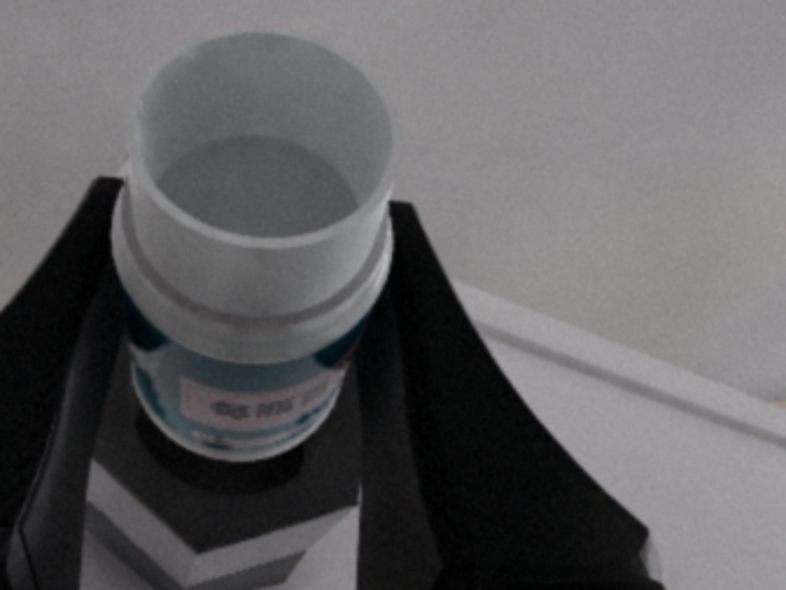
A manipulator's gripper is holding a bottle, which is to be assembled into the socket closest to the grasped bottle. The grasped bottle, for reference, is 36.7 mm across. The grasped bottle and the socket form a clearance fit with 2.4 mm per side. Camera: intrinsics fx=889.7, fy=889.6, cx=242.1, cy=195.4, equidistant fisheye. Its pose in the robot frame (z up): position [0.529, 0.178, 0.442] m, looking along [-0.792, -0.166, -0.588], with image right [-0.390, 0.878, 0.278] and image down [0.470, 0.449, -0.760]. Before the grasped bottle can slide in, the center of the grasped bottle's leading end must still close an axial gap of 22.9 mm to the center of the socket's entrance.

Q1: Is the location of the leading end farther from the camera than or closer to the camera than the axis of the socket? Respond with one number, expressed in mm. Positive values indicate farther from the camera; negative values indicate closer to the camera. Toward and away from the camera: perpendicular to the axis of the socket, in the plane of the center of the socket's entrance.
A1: -2.6
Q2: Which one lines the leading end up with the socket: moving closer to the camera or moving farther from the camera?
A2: Farther
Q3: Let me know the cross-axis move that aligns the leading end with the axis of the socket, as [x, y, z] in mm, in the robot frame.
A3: [-2.5, 0.4, 1.1]
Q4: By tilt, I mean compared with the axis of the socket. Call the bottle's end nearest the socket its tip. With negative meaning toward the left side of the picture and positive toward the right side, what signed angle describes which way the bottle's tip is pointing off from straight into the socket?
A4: +3.4°
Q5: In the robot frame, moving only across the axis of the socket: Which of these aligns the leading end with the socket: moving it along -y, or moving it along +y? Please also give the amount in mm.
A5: +y, 0.4 mm
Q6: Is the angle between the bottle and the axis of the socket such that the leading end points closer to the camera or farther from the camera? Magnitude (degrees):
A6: Closer, 0.5°
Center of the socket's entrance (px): (233, 394)
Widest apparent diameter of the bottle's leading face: 205 px
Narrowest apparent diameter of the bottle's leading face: 188 px
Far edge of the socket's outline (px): (259, 304)
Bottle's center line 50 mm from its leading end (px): (254, 214)
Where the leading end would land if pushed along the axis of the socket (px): (225, 404)
